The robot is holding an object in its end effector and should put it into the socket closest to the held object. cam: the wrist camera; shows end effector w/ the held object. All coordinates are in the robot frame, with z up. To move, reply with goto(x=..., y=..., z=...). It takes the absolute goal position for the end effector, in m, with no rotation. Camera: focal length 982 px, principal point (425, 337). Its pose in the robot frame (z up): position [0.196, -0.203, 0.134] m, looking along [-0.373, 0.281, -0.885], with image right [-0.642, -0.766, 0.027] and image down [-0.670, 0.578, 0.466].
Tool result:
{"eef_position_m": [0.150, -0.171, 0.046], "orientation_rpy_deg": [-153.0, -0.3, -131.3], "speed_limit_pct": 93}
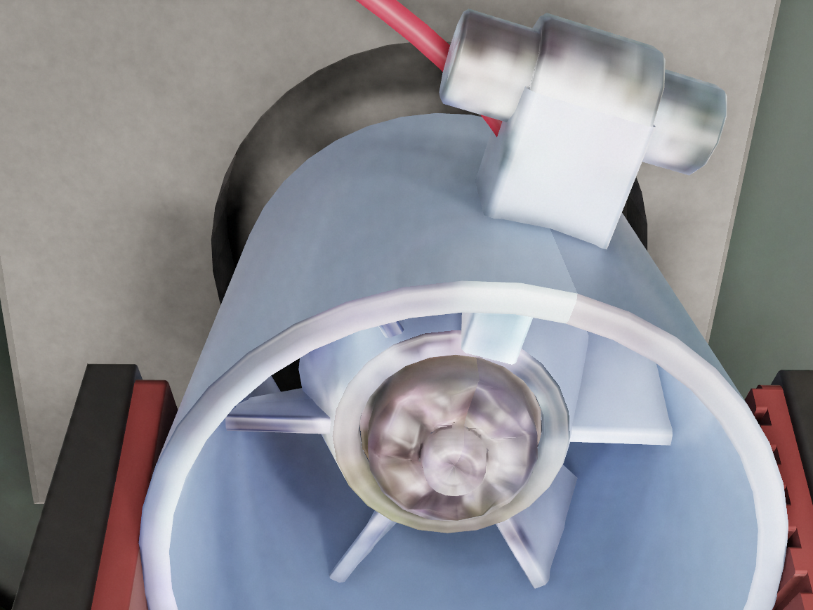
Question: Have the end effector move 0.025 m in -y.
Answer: goto(x=0.150, y=-0.196, z=0.046)

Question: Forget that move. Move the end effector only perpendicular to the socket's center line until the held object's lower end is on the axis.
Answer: goto(x=0.155, y=-0.174, z=0.046)
